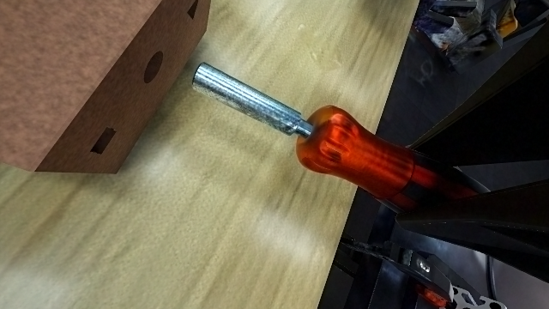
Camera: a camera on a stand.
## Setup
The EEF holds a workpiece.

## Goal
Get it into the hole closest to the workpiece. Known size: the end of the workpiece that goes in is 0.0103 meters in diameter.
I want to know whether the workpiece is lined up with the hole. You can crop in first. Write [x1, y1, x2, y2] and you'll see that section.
[100, 0, 280, 180]
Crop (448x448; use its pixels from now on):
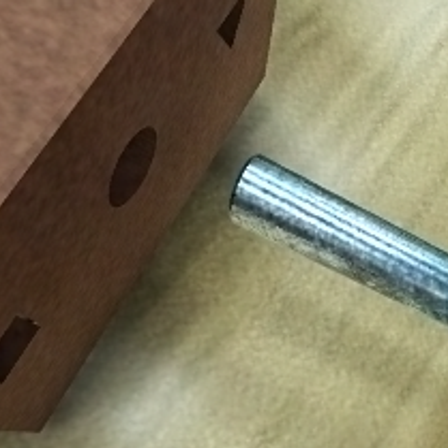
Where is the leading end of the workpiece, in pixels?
[243, 187]
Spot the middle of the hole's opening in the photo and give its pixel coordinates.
[133, 167]
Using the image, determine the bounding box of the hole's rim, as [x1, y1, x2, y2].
[108, 126, 156, 207]
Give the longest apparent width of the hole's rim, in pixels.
89 px
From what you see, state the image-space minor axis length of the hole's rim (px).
32 px
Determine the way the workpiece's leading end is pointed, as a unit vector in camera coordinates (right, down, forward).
[-0.88, -0.40, -0.24]
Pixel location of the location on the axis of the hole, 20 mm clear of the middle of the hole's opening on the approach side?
[278, 249]
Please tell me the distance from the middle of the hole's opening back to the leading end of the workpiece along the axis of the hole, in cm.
1.18 cm
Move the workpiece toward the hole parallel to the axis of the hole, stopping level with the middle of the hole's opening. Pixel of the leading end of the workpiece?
[159, 137]
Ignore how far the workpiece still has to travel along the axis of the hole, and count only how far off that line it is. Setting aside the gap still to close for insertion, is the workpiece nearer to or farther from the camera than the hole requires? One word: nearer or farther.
farther
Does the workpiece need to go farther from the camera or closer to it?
Closer to the camera, by 3.6 mm.
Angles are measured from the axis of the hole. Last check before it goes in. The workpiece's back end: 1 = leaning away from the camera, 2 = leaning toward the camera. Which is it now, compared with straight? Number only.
2
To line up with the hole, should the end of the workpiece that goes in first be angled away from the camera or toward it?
toward
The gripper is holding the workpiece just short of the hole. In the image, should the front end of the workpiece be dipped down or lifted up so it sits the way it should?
up
